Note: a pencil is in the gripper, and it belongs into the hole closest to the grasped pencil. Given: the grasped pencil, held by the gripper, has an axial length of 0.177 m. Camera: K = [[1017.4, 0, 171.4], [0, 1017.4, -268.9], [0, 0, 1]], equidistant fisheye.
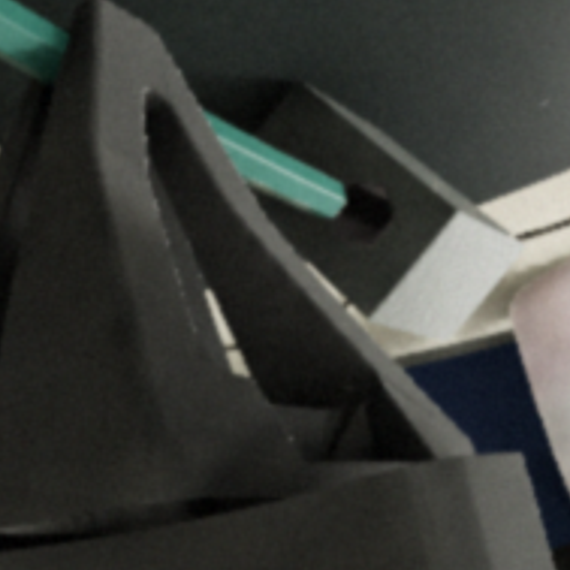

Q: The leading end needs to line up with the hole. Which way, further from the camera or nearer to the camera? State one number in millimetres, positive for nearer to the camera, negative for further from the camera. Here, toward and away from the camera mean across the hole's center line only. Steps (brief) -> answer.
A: Leading end at (331, 200), hole at (362, 213)
Gap along the axis ≈ 8.9 mm
Pushed straight in, it lands at (354, 211)
Its miss has a component of 8.3 px further from the camera
Scale that way ≈ 4.44 px/mm
Offset = 8.3 / 4.44 = 1.9 mm
Final answer: 1.9
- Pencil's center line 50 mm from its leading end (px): (163, 116)
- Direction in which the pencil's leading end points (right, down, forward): [0.60, 0.57, 0.56]
